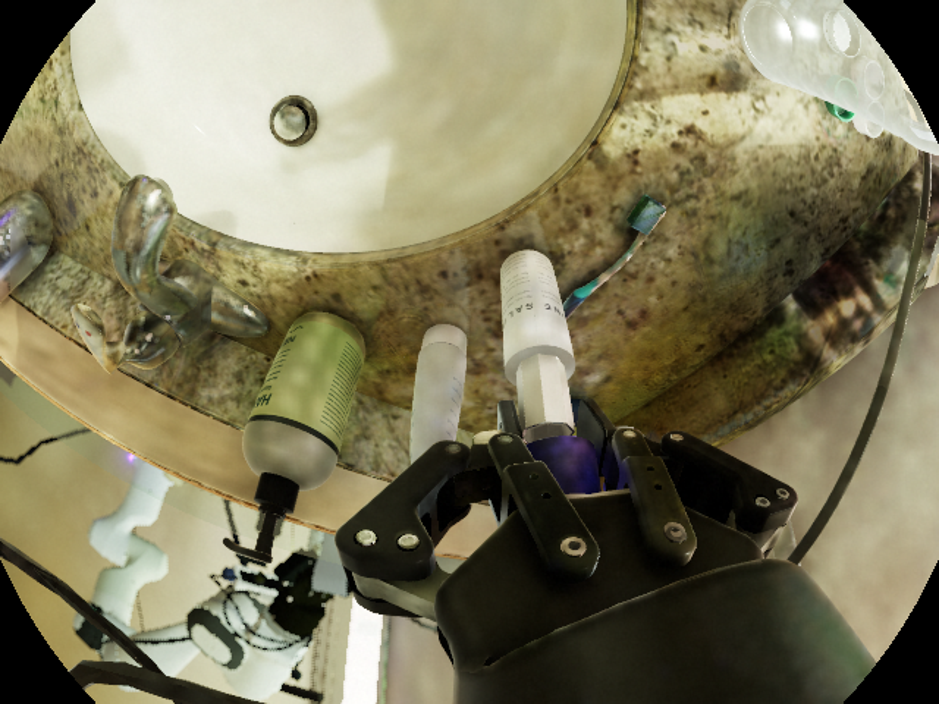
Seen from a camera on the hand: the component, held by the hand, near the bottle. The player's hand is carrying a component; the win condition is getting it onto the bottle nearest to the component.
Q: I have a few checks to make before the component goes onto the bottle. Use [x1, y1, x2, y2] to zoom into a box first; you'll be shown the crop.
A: [480, 360, 630, 510]
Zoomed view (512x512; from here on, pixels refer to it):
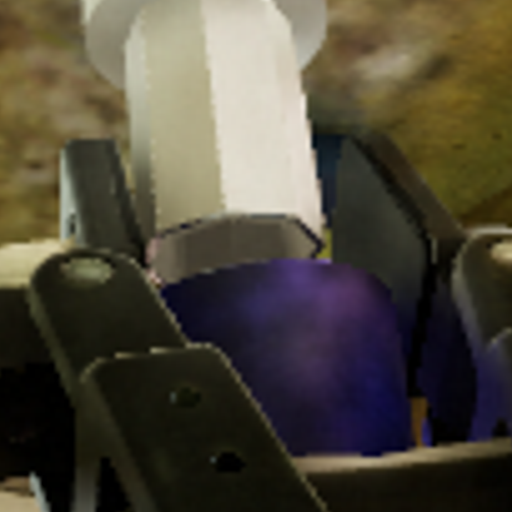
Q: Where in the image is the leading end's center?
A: (256, 323)
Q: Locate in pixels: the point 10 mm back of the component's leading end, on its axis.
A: (264, 395)
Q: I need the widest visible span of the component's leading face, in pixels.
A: 278
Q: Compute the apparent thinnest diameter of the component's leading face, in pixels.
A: 116
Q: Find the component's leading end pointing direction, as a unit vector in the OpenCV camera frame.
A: [0.02, -0.73, 0.68]
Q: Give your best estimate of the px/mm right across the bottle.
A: 8.0
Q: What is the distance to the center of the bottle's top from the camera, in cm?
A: 15.3 cm
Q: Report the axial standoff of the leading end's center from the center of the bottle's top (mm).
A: 6.6
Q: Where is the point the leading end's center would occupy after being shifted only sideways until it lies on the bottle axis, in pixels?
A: (237, 303)
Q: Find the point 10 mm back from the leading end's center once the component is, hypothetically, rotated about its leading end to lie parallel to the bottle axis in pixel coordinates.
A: (262, 395)
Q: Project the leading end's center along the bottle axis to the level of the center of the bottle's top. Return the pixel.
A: (251, 278)
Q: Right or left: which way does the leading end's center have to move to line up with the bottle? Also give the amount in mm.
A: 2.1 mm left
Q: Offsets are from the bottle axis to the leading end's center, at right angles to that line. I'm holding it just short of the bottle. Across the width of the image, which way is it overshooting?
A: To the right.
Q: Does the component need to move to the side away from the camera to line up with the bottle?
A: No
